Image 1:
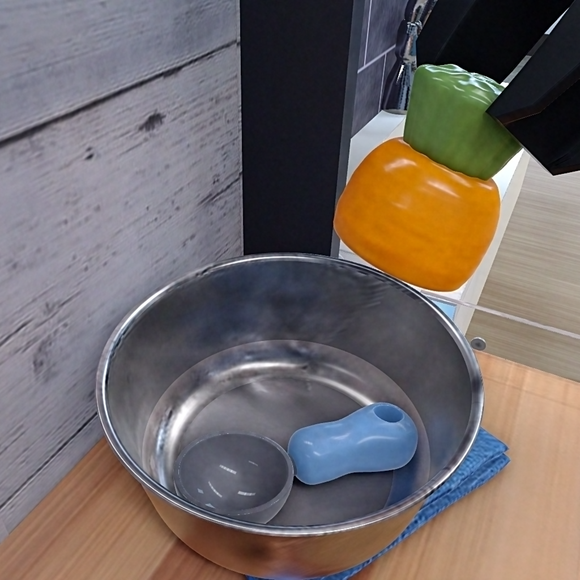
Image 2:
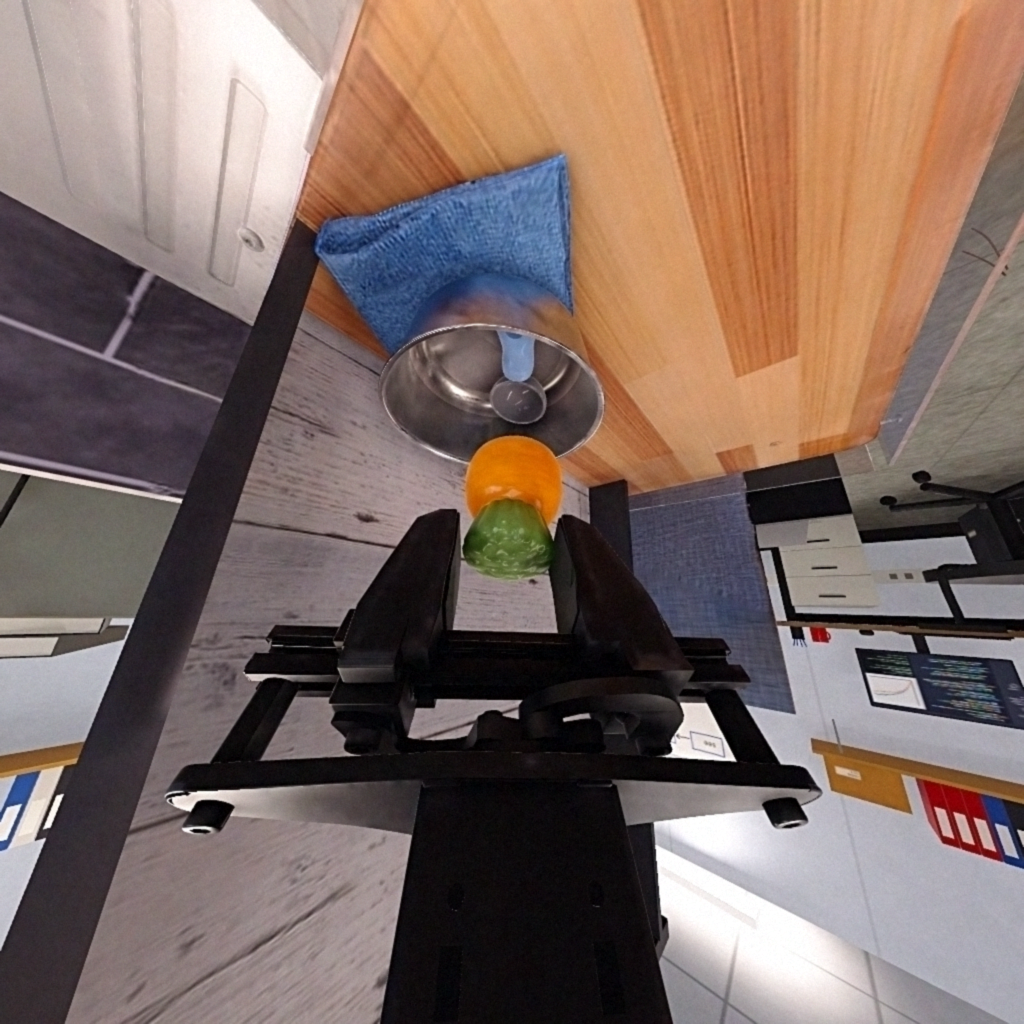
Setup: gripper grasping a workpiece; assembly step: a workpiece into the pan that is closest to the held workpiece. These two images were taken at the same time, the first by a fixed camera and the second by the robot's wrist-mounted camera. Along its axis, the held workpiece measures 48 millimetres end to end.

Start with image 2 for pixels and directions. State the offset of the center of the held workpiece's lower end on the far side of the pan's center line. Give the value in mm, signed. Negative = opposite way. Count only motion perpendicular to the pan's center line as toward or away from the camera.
-23.2
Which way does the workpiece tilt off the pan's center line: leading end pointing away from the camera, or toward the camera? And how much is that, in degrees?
away, 22.5°
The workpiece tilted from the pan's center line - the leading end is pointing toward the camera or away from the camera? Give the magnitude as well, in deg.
away, 22.5°
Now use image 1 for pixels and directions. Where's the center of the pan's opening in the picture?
[292, 359]
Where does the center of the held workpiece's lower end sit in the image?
[393, 257]
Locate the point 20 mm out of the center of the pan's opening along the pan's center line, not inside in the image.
[294, 307]
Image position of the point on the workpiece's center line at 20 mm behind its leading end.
[430, 189]
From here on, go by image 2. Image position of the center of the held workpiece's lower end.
[514, 468]
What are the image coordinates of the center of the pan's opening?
[494, 419]
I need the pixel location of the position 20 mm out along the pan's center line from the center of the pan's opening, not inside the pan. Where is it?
[492, 452]
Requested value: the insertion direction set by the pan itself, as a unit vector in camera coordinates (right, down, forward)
[0.04, -0.95, 0.30]
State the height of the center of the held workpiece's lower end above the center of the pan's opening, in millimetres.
39.4 mm
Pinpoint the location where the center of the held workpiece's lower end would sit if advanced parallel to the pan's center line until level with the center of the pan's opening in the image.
[517, 391]
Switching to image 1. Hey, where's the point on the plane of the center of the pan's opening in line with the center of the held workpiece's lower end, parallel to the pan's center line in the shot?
[375, 366]
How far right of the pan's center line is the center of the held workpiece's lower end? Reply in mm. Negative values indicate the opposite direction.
25.5
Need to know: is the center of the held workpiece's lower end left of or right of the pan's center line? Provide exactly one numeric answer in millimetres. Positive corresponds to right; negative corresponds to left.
25.5
